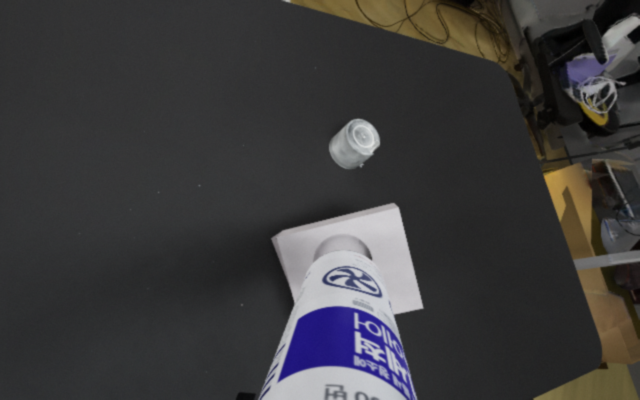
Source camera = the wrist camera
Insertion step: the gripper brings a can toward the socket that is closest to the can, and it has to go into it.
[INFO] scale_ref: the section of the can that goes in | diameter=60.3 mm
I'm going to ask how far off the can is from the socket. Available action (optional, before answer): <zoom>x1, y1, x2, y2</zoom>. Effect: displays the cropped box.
<zoom>160, 100, 460, 400</zoom>
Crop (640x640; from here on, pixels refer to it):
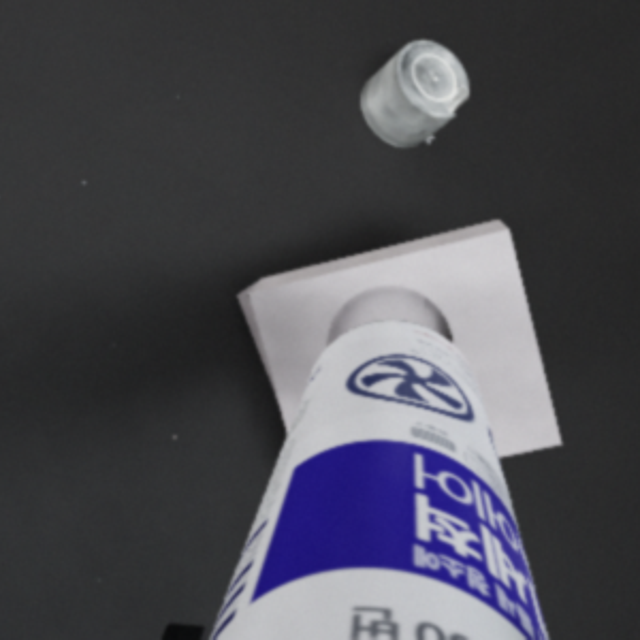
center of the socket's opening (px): (389, 347)
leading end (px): (392, 399)
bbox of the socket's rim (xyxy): [327, 285, 453, 408]
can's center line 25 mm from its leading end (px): (391, 430)
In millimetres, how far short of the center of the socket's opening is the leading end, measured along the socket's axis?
Can't tell exactly at this size: probably 86 to 122 mm. A closer look would help.
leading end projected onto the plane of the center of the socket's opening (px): (395, 325)
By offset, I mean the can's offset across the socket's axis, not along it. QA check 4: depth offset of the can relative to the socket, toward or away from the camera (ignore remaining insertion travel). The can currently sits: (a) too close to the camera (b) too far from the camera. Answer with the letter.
a
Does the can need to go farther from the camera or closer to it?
Farther from the camera, by 11.2 mm.
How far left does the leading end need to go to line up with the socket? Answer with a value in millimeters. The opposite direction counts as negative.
2.3
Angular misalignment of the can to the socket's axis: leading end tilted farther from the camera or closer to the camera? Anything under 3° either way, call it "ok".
ok
